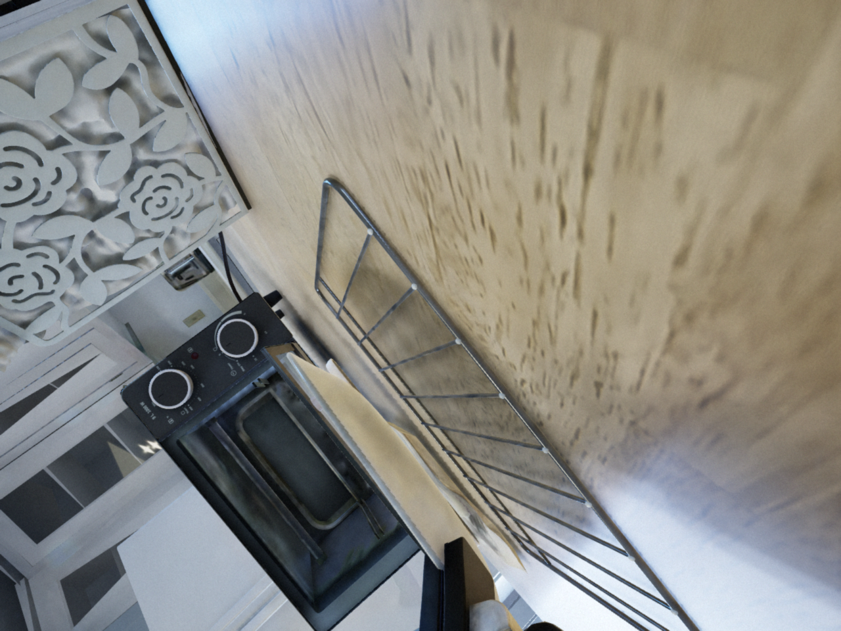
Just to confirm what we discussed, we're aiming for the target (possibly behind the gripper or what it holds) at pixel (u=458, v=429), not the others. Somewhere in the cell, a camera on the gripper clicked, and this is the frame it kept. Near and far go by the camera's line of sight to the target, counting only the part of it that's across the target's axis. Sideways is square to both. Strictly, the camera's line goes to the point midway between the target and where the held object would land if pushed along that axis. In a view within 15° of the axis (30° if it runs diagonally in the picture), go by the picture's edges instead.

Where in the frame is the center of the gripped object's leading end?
[418, 473]
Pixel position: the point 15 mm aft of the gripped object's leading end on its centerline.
[393, 493]
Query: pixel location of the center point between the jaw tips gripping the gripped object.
[458, 564]
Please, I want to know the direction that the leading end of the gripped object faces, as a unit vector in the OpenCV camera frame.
[0.78, -0.57, 0.26]
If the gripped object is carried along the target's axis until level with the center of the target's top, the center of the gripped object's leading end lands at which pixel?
[463, 430]
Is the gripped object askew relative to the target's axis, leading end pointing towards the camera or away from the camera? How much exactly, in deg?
0°
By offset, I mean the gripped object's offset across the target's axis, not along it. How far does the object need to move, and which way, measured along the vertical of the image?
2.0 mm toward the top
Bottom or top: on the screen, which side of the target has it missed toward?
bottom
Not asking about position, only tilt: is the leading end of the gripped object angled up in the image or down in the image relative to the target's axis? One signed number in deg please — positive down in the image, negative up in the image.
3
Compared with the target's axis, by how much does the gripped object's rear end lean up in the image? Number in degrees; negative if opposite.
3
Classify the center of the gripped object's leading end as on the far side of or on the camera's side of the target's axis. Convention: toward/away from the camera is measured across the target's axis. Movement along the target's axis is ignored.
Camera's side
